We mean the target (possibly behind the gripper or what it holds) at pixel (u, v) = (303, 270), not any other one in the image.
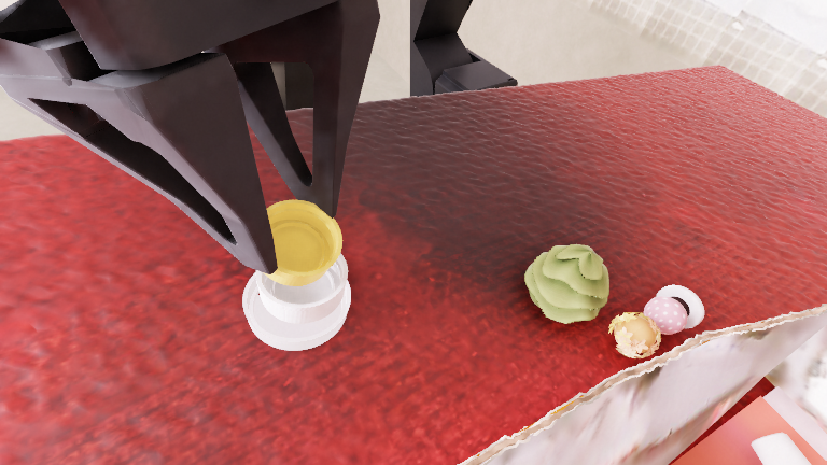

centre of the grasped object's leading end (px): (293, 251)
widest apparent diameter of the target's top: 92 px
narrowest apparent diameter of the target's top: 70 px
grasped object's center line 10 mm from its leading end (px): (298, 239)
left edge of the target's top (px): (255, 272)
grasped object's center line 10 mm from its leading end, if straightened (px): (293, 234)
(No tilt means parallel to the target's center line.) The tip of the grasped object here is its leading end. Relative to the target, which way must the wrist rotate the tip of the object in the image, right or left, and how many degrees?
Right, 11 degrees
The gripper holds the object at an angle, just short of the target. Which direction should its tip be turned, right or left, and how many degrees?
Right, 11 degrees
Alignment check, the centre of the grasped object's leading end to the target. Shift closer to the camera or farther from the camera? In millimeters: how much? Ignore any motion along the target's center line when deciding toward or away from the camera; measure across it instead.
closer, 6.0 mm
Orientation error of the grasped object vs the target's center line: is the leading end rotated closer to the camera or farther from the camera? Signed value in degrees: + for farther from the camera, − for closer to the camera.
14
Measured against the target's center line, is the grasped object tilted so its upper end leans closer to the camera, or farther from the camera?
closer
